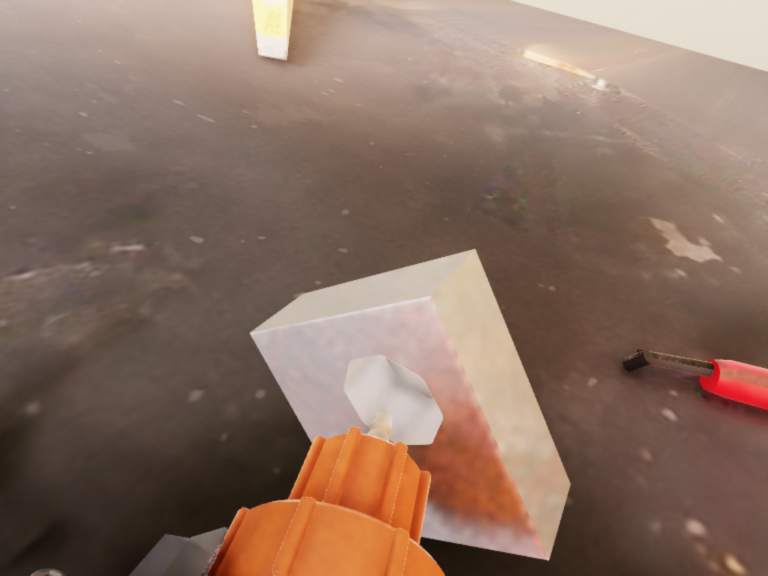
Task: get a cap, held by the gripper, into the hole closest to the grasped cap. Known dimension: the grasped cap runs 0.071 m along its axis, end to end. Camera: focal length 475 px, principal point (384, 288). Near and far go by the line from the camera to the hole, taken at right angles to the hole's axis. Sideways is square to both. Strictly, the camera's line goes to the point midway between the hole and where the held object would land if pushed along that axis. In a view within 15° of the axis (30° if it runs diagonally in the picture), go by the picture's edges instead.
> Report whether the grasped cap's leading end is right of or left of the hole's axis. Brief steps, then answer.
Leading end at (384, 416), hole at (390, 402)
Gap along the axis ≈ 7.5 mm
Pushed straight in, it lands at (394, 403)
Its miss has a component of 4.2 px right
Scale that way ≈ 2.7 px/mm
Offset = 4.2 / 2.7 = 1.6 mm
So: Right

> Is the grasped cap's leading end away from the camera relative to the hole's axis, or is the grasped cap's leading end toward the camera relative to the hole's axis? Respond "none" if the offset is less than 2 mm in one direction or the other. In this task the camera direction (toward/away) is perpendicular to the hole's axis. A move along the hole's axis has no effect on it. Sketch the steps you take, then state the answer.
Leading end at (384, 416), hole at (390, 402)
Gap along the axis ≈ 7.5 mm
Pushed straight in, it lands at (394, 403)
Its miss has a component of 1.3 px toward the camera
Scale that way ≈ 1.68 px/mm
Offset = 1.3 / 1.68 = 0.8 mm
So: none

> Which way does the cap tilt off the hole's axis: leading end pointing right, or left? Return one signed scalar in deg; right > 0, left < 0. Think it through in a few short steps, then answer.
Leading end at (384, 416)
50 mm back along its center line: (342, 555)
If it were straight, that would be at (296, 530)
The difference has a component of 52.2 px right
At about 3.64 px/mm, that's 52.2 / 3.64 = 14.3 mm
Its tail end leans asin(14.3 / 50) = 17° that way, so its leading end points left
So: -17
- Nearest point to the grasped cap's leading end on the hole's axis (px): (380, 414)
